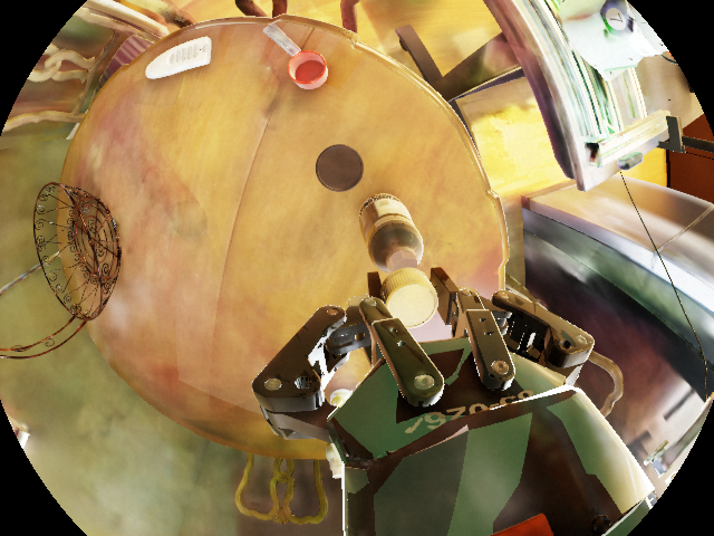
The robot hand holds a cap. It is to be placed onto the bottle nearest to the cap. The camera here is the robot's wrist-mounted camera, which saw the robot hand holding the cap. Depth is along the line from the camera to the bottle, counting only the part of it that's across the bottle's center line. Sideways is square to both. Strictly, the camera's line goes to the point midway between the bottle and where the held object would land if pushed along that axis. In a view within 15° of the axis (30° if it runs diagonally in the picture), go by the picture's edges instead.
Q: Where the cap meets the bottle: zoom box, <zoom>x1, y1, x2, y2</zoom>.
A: <zoom>340, 230, 460, 350</zoom>
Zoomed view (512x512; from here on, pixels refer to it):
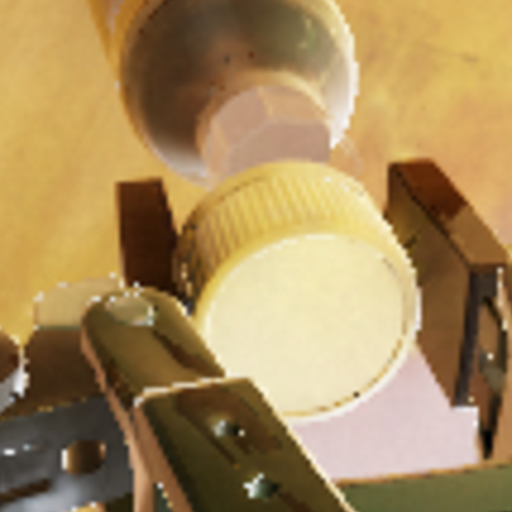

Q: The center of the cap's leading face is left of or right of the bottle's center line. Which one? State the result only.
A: left

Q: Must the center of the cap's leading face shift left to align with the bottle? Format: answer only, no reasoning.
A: no

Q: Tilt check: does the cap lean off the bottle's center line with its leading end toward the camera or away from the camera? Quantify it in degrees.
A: away, 1°

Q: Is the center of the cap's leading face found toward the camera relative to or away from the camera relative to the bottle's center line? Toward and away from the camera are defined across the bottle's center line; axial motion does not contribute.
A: toward

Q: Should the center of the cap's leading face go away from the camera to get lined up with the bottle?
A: yes

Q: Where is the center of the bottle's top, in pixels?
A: (289, 183)

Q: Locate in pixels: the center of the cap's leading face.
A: (280, 263)

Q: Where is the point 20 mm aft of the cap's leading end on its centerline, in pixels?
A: (309, 334)

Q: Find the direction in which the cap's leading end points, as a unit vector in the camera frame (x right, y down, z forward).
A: [-0.03, -0.39, 0.92]

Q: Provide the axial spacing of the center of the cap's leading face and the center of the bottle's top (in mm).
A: 37.5 mm

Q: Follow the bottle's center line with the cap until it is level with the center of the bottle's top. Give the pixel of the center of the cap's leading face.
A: (242, 160)

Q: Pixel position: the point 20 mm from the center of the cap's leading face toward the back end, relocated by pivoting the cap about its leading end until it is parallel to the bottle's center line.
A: (307, 336)

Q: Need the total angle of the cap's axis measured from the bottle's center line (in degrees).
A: 1°
